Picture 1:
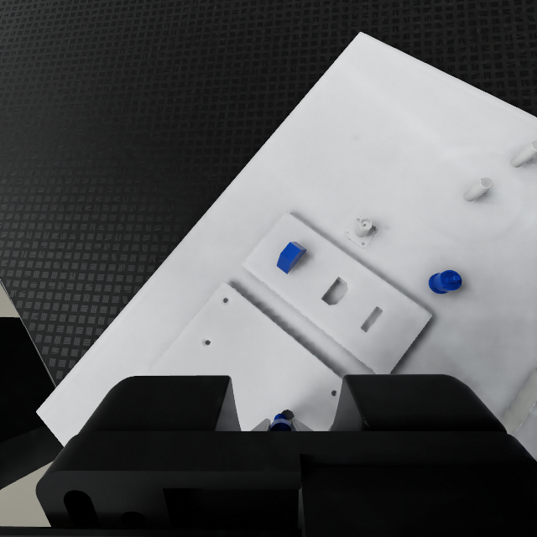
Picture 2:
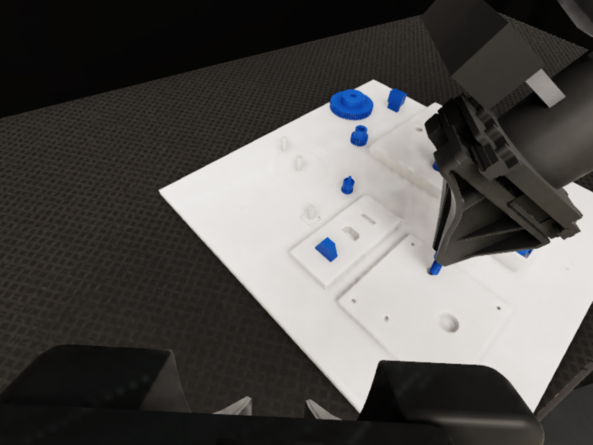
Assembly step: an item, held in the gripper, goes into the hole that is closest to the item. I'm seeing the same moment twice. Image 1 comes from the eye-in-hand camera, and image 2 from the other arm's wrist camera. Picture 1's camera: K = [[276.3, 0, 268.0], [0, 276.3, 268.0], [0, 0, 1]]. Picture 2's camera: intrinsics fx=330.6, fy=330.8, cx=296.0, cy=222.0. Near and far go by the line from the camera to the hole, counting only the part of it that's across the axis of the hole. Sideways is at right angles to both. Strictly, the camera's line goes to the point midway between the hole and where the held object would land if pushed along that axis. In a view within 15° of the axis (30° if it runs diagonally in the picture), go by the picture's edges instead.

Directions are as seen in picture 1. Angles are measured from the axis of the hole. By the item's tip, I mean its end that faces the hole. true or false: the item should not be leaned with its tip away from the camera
true

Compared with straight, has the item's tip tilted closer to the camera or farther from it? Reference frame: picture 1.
Farther from the camera.

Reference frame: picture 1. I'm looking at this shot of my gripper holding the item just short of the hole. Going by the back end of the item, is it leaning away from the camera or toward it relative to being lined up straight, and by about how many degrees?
Toward the camera, 4°

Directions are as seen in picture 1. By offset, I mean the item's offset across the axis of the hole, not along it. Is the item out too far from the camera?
Yes

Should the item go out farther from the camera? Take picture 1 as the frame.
No

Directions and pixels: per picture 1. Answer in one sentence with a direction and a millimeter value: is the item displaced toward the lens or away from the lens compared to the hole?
It is displaced 1.2 mm away from the lens.

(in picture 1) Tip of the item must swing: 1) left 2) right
2

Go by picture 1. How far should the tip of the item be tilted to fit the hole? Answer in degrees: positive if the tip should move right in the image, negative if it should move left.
+5°

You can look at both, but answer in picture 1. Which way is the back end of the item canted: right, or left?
It's canted right.

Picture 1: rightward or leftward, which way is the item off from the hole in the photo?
leftward

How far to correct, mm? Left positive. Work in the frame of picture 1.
-3.7 mm

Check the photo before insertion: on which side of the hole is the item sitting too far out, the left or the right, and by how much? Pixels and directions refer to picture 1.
The left, 3.7 mm
